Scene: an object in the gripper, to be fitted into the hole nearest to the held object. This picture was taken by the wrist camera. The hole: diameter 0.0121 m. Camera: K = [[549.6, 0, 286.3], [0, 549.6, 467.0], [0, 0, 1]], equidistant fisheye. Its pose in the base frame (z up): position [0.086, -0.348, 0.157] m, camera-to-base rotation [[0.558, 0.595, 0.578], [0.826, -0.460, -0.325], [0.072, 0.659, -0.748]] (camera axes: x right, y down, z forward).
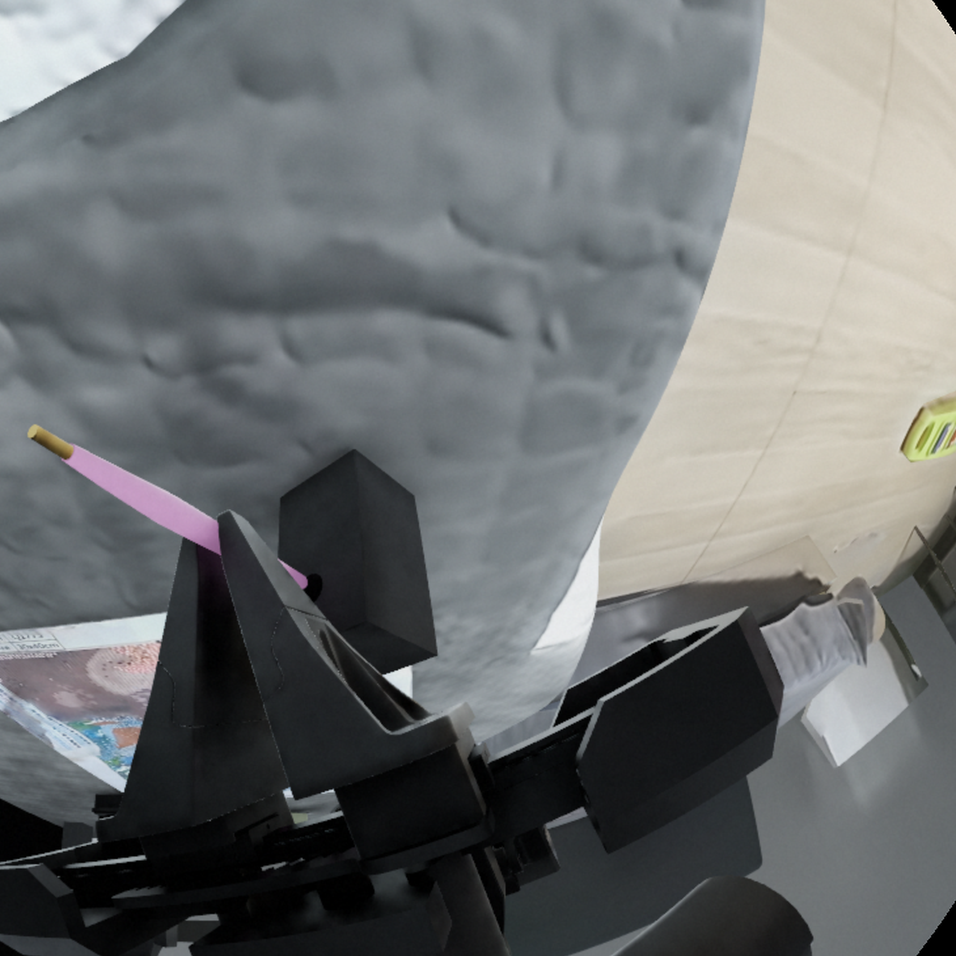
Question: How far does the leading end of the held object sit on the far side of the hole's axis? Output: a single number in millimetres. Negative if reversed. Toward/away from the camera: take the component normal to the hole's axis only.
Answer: +3.6
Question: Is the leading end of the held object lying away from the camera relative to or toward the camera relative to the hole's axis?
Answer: Away
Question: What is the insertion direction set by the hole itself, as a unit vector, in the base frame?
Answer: [0.98, 0.20, 0.00]
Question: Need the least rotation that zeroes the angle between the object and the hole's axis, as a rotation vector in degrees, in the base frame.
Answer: [4, -20, 18]
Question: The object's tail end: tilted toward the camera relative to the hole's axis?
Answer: Yes
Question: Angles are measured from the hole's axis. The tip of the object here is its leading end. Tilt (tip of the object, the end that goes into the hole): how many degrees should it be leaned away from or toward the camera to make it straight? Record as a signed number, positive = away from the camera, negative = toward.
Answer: -28°
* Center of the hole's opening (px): (309, 589)
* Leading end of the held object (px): (301, 582)
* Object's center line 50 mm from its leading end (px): (231, 545)
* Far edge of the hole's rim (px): (300, 584)
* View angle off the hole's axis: 51 deg
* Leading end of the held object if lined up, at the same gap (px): (305, 587)
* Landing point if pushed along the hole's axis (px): (305, 584)
